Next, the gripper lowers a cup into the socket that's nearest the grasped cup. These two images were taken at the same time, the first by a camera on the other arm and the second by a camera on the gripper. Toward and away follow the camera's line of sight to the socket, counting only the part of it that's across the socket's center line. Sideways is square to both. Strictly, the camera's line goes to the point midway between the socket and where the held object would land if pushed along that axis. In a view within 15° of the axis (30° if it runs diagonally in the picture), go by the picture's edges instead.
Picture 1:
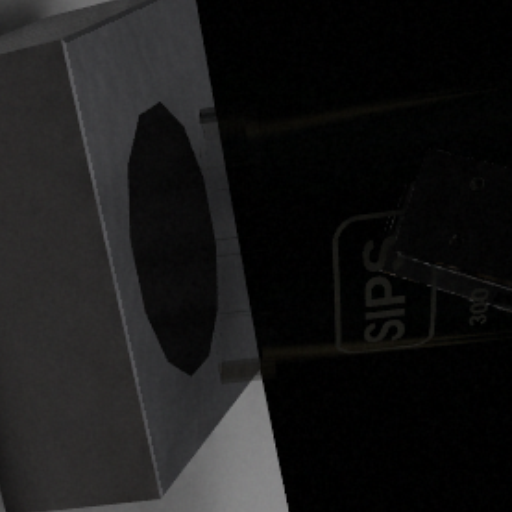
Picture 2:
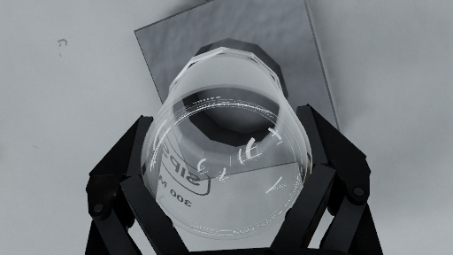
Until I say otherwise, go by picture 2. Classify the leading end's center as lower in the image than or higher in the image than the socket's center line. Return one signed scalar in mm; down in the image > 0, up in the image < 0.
4.0
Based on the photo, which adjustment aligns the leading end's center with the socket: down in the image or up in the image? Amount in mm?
Up, 4.0 mm
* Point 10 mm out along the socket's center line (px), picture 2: [228, 98]
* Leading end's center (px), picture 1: [210, 249]
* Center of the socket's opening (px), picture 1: [176, 242]
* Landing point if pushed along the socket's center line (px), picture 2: [230, 100]
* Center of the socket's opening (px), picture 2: [232, 95]
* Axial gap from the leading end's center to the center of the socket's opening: 10.8 mm
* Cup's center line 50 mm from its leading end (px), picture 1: [384, 227]
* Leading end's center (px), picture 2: [226, 104]
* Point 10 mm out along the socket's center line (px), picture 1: [208, 236]
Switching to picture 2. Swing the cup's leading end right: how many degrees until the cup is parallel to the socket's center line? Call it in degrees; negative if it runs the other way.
16.0
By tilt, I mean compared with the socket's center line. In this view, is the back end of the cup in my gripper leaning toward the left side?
No
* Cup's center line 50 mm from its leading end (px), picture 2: [226, 131]
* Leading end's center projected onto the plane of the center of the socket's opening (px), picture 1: [176, 255]
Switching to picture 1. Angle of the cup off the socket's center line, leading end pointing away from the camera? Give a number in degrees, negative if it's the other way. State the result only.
-15.8
